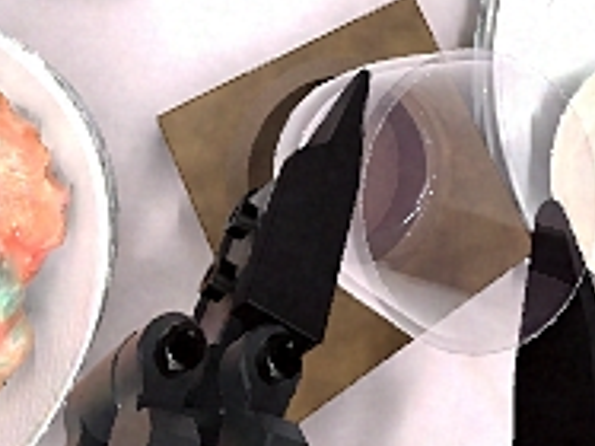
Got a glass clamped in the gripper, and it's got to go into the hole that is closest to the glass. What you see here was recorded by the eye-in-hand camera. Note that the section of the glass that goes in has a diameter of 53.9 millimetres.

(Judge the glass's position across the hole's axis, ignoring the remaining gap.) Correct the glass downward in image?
Yes
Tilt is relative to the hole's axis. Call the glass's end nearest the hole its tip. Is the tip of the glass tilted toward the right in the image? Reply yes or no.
no
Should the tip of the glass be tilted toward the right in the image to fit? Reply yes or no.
yes
